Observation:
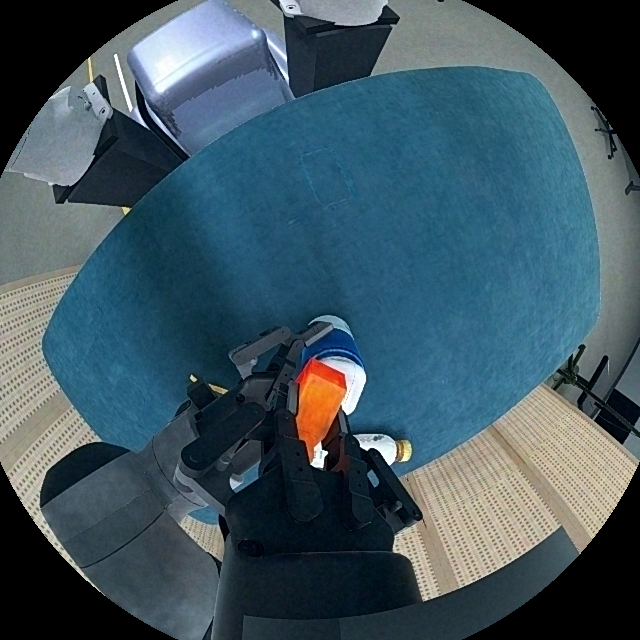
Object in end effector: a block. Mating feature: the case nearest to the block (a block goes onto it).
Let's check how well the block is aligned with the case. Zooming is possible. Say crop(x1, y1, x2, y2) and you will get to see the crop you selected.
crop(220, 300, 410, 490)
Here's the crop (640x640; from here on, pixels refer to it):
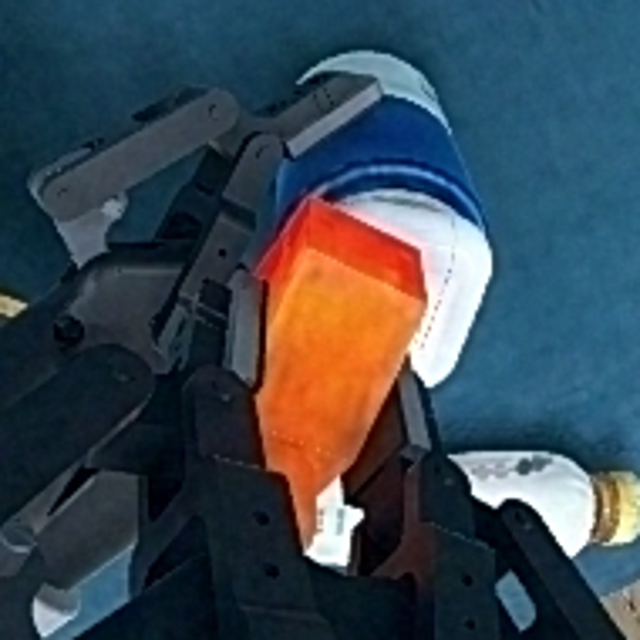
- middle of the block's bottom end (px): [298, 311]
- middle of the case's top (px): [396, 323]
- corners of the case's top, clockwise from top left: [351, 243], [485, 266], [434, 392], [311, 375]
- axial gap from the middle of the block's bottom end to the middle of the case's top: 4 mm
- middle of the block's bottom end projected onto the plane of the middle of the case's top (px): [298, 301]
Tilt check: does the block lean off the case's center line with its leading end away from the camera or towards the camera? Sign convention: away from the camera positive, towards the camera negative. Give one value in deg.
-5
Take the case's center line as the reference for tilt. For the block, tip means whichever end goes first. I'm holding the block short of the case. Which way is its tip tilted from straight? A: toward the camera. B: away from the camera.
A
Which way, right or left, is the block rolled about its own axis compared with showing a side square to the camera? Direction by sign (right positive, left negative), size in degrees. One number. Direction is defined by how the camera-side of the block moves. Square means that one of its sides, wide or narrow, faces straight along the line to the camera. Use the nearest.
+28
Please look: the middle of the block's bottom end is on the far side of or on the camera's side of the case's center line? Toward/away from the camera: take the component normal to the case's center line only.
camera's side
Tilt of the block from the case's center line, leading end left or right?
right
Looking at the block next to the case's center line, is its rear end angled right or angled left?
left
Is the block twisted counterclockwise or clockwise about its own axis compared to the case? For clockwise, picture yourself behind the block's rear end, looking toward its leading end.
clockwise
